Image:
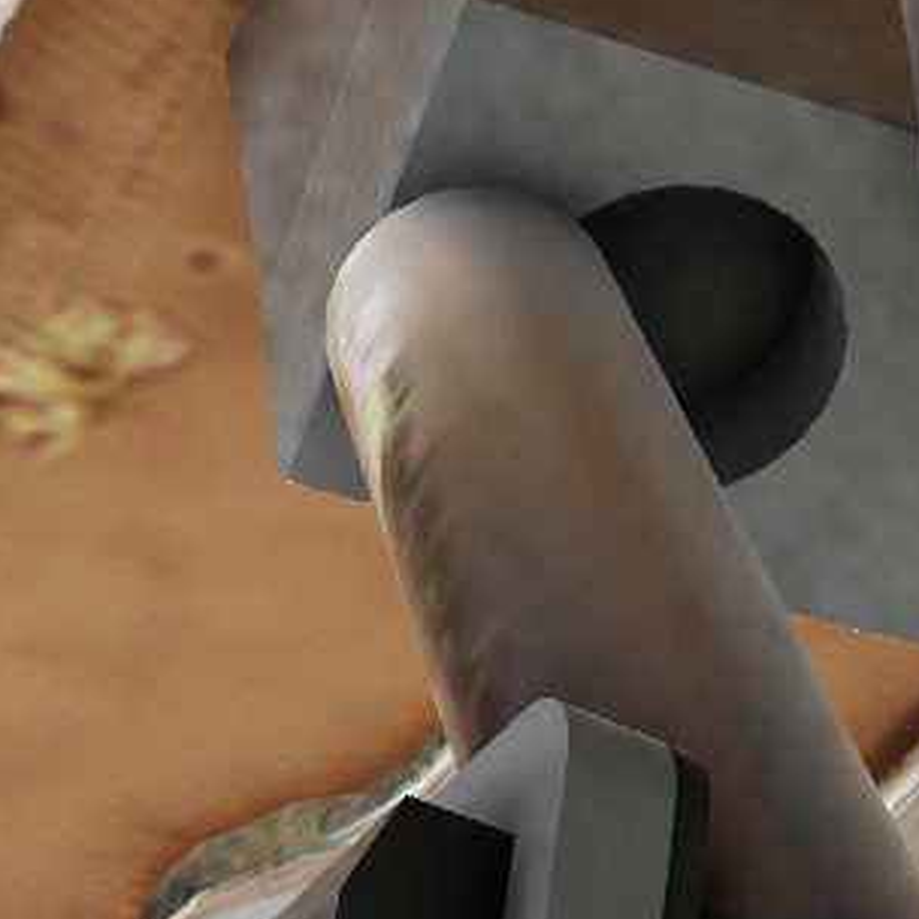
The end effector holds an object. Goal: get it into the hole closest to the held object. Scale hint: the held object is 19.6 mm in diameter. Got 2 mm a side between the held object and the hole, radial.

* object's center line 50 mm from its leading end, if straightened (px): (564,749)

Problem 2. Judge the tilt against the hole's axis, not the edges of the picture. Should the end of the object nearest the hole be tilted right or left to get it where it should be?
right

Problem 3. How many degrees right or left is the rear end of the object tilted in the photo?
4° right.
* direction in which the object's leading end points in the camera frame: [-0.20, -0.38, 0.90]

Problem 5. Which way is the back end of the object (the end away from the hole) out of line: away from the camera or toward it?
Toward it

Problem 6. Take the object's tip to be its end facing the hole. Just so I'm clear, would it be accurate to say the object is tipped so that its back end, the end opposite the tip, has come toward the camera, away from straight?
Yes
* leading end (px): (472,325)
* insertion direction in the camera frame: [-0.14, -0.45, 0.88]
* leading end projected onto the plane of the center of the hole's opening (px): (470,315)

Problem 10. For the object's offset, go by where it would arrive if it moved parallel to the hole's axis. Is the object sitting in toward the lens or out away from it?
in
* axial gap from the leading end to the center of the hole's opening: 1.5 mm
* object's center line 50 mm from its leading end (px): (620,684)
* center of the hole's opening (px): (676,344)
